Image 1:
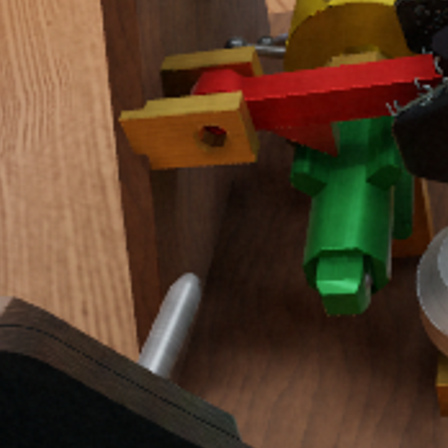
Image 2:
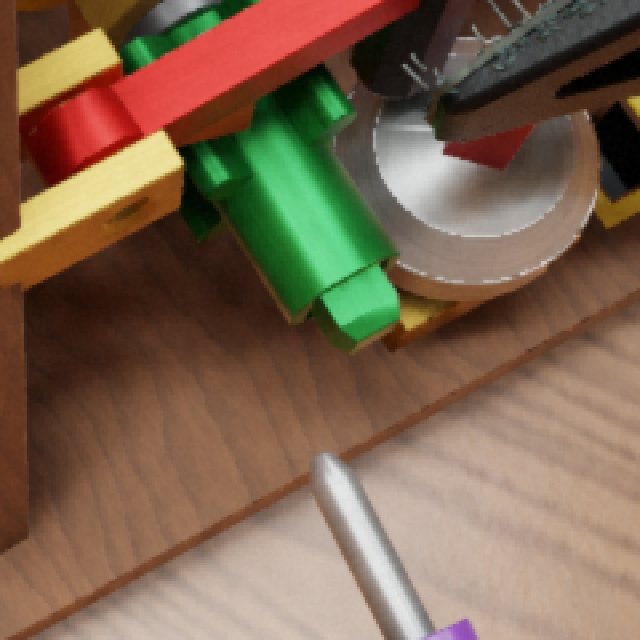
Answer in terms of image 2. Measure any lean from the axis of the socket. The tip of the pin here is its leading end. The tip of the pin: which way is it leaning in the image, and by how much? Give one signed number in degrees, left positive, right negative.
-5°
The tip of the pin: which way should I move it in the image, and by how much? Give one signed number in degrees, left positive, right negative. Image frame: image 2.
5°
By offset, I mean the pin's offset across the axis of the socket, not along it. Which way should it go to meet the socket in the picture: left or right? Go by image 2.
Left
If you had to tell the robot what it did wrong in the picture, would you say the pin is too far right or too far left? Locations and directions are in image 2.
I'd say it's too far right.
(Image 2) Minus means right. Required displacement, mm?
5 mm
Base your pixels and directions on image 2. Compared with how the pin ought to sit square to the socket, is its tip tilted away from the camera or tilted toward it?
Away from the camera
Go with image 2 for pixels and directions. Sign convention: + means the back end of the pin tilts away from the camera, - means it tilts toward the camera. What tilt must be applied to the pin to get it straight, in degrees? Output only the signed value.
+3
